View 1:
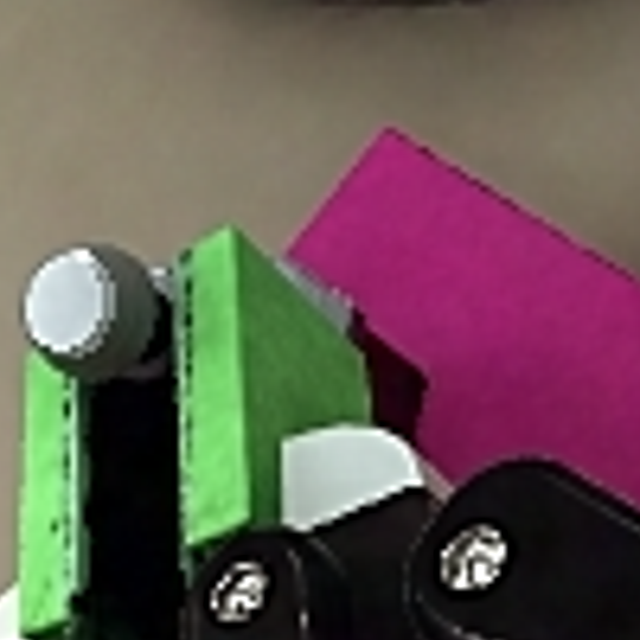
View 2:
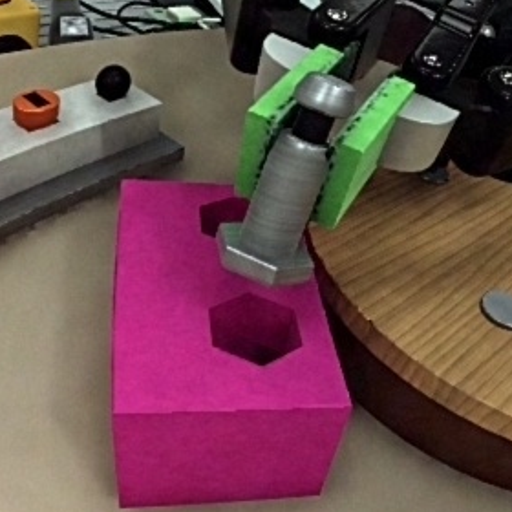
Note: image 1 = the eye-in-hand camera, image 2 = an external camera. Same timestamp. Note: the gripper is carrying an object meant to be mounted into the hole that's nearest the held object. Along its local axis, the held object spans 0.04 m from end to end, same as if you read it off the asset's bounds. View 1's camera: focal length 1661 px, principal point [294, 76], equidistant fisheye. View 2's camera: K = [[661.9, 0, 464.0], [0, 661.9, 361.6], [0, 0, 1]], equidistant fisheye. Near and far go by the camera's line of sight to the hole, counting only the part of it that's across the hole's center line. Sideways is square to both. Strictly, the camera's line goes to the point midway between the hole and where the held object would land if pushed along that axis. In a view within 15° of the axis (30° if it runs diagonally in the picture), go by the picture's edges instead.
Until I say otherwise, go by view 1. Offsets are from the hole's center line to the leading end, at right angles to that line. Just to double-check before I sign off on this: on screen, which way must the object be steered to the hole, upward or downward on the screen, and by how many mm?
Downward, 1.2 mm
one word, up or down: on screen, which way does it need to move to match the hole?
down
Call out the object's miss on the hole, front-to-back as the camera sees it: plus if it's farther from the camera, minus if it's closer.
-1.9 mm
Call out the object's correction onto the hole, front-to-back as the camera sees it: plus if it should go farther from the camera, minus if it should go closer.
+1.9 mm
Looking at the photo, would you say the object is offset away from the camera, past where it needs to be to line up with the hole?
No
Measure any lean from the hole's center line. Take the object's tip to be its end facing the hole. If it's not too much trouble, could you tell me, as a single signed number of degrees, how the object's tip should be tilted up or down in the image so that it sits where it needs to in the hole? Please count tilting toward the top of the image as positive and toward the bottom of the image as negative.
-10.9°
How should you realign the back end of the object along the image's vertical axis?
Tilt it up
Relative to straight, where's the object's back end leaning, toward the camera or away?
It's leaning toward the camera.
